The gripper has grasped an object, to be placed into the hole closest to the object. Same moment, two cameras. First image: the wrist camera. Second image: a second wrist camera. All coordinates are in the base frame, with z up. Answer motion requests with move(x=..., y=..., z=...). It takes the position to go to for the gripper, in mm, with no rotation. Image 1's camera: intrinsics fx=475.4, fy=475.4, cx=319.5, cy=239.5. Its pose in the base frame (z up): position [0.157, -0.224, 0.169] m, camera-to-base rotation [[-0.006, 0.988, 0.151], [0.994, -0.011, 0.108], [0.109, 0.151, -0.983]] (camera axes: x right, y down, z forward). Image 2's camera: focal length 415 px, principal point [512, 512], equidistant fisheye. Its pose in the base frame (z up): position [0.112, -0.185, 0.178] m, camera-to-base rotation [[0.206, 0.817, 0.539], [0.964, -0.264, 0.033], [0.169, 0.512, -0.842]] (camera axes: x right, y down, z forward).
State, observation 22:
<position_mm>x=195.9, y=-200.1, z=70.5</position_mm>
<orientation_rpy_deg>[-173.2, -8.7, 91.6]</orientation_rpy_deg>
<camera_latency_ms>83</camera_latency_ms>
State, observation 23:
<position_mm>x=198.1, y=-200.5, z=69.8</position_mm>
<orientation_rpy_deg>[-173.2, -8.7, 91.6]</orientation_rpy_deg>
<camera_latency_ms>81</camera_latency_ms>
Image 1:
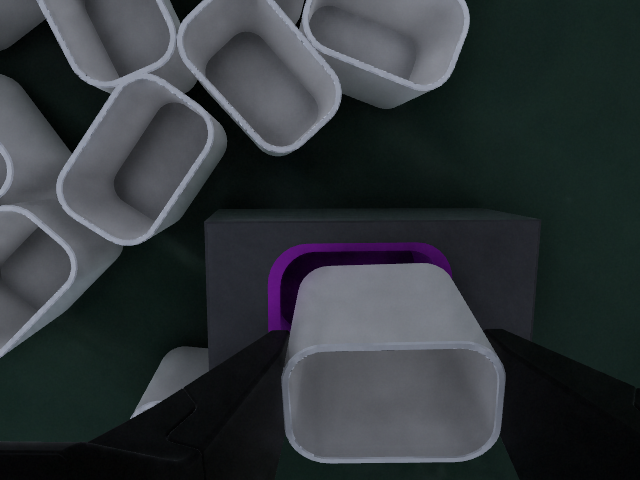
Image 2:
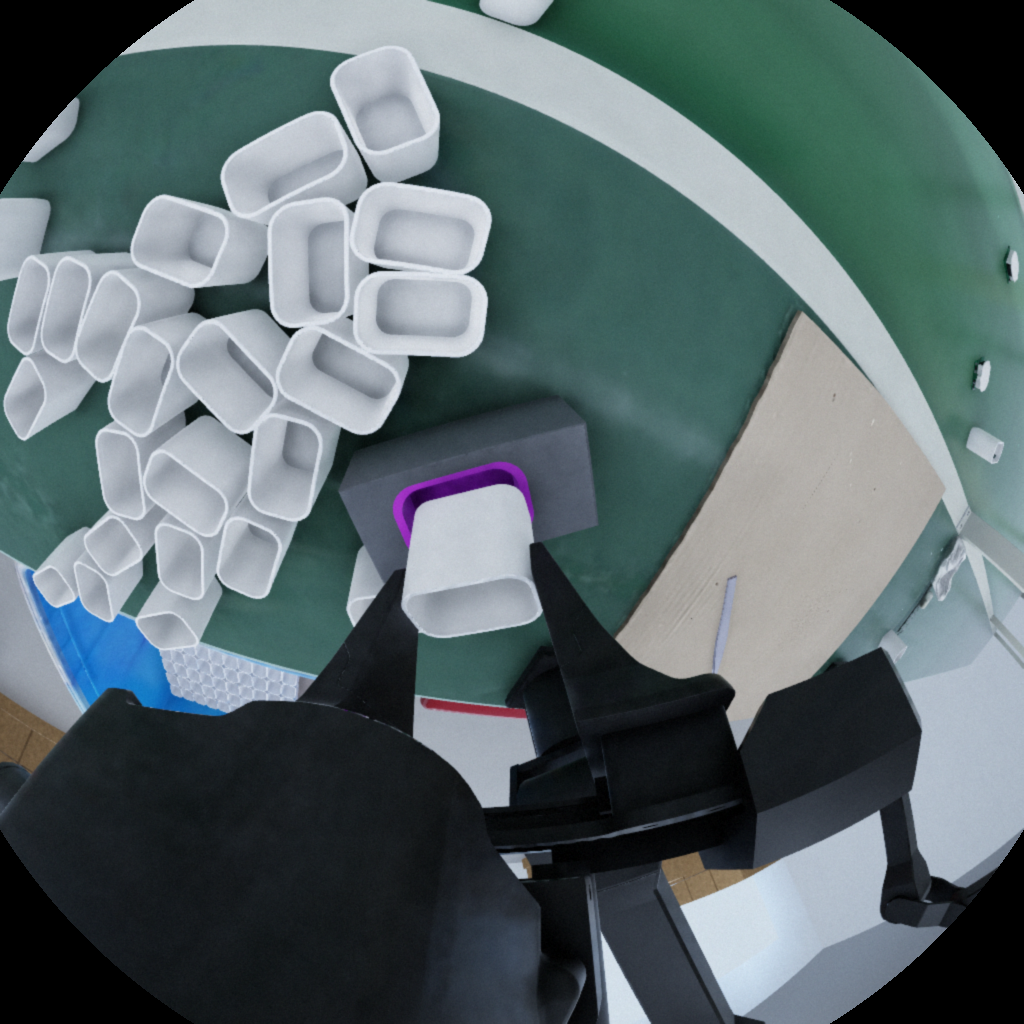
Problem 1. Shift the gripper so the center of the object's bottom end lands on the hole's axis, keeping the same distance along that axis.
move(x=198.2, y=-203.5, z=69.8)
